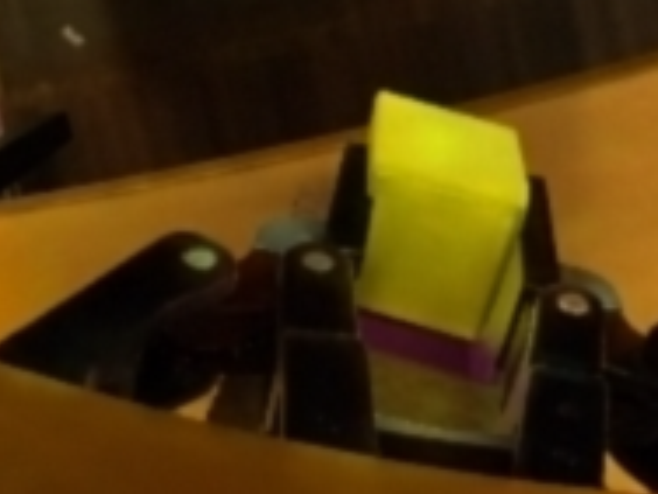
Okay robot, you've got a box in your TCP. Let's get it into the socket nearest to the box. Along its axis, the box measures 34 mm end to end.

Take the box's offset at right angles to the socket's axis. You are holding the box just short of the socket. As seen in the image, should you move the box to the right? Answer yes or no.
Yes
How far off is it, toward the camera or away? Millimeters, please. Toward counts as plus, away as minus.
-3.6 mm
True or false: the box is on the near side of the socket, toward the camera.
False
